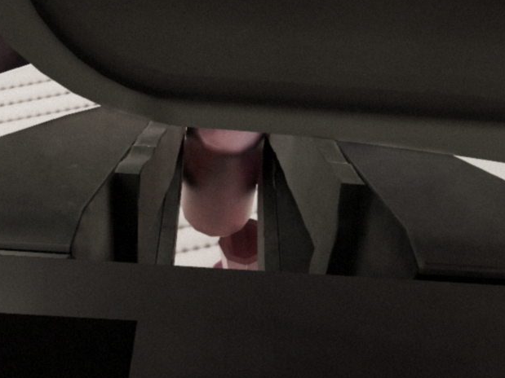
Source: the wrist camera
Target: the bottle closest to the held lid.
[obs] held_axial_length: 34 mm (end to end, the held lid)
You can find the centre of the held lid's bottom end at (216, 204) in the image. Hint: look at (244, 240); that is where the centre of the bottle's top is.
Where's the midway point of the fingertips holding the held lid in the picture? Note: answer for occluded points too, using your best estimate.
(225, 103)
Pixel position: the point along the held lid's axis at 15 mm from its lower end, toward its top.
(221, 170)
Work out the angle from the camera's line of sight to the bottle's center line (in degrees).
25
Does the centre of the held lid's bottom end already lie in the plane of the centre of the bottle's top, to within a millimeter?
No
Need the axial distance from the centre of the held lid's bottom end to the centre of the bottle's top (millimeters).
9.7
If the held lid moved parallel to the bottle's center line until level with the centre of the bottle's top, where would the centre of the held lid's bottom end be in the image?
(220, 224)
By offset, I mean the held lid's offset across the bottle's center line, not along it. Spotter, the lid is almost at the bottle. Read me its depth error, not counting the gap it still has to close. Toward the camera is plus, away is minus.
-4.9 mm
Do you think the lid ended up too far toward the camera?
No
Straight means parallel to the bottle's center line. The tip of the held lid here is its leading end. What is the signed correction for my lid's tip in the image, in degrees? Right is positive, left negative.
8°
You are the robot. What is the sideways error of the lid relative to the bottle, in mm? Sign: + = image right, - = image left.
-5.1 mm
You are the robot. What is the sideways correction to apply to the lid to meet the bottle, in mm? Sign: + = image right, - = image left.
+5.1 mm
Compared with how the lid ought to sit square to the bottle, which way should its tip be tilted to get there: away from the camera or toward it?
Toward it
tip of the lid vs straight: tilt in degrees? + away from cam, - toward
+2°
